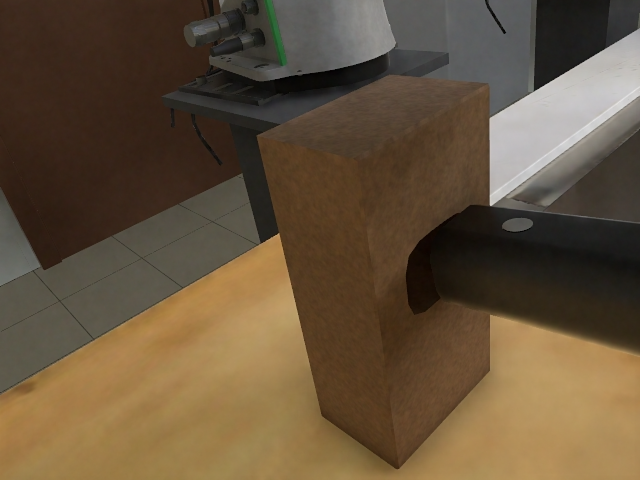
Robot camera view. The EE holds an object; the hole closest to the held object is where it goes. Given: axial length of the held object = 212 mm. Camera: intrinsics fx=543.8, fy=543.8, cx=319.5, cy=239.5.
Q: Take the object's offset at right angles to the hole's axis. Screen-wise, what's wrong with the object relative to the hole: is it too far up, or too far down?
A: It's too far up on the screen.

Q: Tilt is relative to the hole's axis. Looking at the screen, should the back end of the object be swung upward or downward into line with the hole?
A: downward

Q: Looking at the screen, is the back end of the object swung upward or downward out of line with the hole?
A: upward

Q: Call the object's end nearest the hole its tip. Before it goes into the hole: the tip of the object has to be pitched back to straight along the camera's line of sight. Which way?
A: Toward the lens

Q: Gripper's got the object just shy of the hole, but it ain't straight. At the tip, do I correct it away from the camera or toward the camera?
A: Toward

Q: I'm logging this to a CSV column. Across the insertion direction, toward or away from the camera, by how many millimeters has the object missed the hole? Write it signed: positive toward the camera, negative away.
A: -4

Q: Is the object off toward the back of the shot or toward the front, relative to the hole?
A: Toward the back
